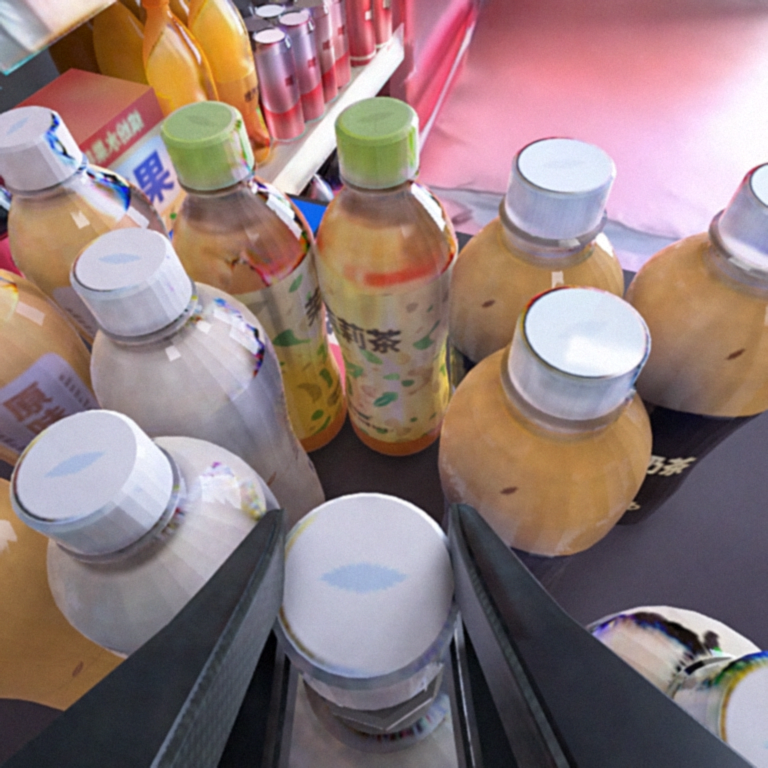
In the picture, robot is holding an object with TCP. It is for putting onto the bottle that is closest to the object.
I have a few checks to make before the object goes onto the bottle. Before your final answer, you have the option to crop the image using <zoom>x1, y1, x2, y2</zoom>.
<zoom>170, 428, 510, 768</zoom>
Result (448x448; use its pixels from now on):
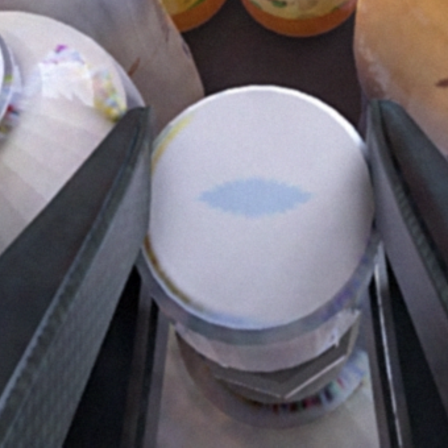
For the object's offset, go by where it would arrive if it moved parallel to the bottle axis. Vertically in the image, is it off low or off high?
High
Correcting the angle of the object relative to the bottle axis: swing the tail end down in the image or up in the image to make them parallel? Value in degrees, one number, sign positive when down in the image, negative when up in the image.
5
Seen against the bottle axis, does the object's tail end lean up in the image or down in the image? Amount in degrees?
Up, 5°
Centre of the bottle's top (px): (272, 289)
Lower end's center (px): (263, 243)
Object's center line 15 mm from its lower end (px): (256, 206)
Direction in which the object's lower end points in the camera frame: [0.04, 0.63, 0.78]
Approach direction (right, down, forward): [0.02, 0.55, 0.83]
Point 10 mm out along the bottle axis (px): (270, 277)
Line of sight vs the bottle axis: 8°
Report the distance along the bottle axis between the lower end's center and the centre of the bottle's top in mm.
Can't tell exactly from nearly end-on: about 0 to 12 mm. A side view would settle it.
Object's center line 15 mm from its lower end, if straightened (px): (258, 218)
